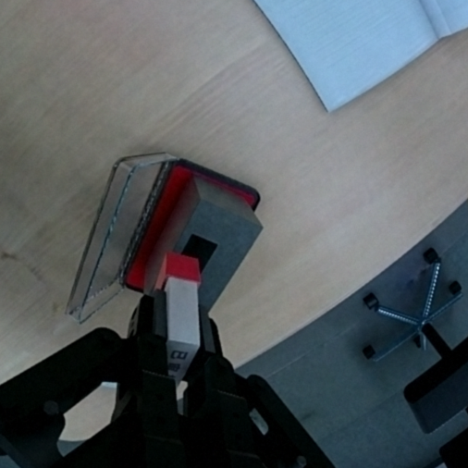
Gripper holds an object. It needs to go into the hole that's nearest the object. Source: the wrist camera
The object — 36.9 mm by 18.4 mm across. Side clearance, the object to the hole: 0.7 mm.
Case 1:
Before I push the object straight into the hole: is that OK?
No. Swing the object's rear end 2 deg right and 3 deg closer to the camera, pivoting on its leading end. Roll it 9 deg clockwise, as seen from its rear end. Move the object 13.0 mm right and 9.2 mm farther from the camera. Then slide it straight in.
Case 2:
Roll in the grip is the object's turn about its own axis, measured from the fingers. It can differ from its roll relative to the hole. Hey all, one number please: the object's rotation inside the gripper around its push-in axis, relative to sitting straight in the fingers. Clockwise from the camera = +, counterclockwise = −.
-9°
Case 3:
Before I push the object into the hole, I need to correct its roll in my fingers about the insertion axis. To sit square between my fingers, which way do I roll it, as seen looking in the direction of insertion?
Clockwise
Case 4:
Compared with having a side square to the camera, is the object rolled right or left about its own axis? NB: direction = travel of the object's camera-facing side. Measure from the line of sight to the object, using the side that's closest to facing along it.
Right
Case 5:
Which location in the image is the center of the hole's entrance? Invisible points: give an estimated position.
[192, 262]
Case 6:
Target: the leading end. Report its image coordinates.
[173, 280]
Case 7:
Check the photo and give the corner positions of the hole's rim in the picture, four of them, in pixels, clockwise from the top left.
[192, 233], [218, 244], [192, 288], [166, 278]
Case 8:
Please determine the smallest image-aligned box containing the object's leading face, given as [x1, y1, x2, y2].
[150, 250, 198, 306]
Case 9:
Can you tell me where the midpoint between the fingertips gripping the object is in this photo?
[173, 318]
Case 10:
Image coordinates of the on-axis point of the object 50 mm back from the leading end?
[173, 343]
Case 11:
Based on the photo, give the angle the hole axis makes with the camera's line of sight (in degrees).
31 deg
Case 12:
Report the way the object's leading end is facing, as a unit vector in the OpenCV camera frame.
[0.02, -0.50, 0.86]
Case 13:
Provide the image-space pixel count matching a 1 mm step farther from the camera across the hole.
1.3
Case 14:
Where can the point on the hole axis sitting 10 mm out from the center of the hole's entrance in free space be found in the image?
[193, 269]
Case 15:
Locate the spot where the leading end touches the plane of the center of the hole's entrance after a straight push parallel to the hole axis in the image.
[171, 252]
